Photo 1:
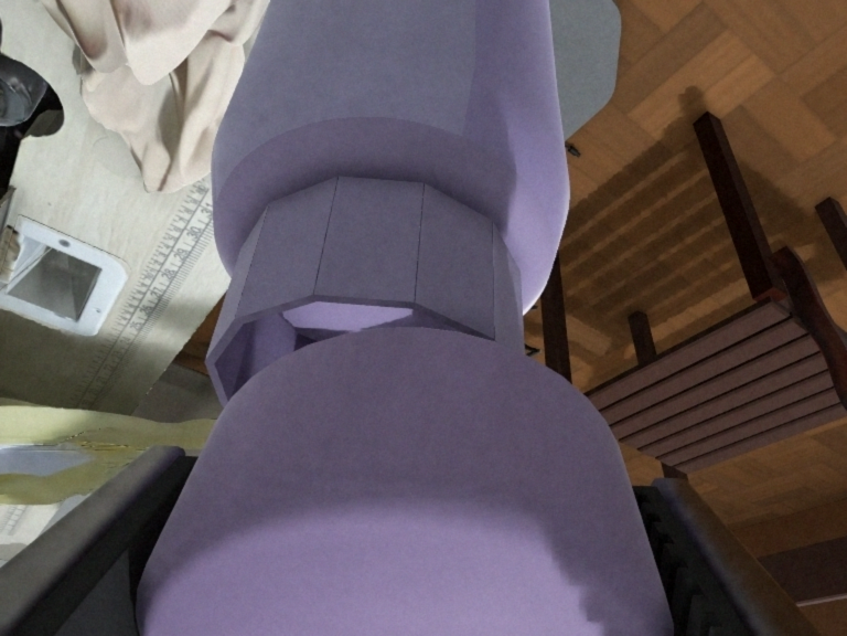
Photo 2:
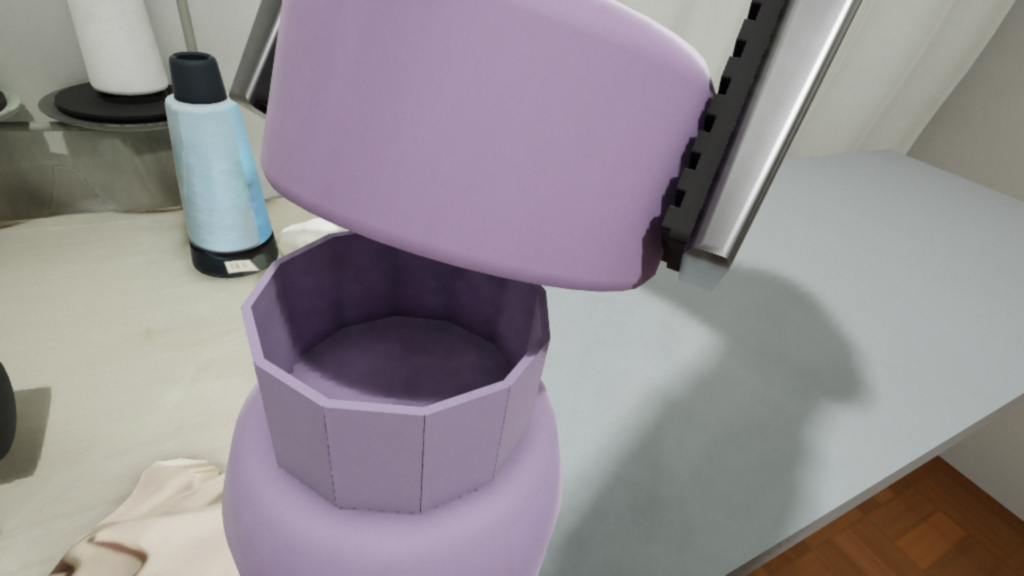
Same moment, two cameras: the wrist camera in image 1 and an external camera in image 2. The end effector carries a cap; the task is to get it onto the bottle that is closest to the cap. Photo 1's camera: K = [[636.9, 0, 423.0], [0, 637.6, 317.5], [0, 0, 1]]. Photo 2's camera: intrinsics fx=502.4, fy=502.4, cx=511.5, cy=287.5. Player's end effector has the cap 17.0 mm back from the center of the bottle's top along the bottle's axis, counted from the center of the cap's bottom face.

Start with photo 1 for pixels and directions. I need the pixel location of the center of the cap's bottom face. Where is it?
(413, 494)
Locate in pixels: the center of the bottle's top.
(366, 396)
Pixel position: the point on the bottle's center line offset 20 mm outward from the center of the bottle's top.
(351, 521)
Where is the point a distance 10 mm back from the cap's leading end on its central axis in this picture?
(409, 555)
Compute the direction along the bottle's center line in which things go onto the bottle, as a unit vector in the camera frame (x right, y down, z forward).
[0.05, -0.79, 0.62]
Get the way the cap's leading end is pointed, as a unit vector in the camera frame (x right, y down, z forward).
[0.05, -0.52, 0.85]
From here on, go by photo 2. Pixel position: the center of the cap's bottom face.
(467, 217)
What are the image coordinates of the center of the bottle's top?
(406, 298)
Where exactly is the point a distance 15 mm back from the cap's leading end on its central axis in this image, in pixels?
(495, 114)
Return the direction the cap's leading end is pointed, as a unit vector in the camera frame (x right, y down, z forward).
[-0.28, 0.92, 0.28]
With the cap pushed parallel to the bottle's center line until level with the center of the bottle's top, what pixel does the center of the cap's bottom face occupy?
(459, 307)
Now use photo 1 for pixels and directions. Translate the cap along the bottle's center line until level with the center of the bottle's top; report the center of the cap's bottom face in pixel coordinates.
(421, 388)
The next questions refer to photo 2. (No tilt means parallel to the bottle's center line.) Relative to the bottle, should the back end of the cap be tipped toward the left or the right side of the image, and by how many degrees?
Toward the left side, 11 degrees
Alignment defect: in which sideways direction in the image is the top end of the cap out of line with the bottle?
Right
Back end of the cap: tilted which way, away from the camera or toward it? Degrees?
Away from the camera, 17°
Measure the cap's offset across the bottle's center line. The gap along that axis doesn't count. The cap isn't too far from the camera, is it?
No, it isn't.
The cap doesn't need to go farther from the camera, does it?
Yes, it does.
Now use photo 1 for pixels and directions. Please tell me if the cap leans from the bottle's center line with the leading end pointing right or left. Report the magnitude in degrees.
1 degree right
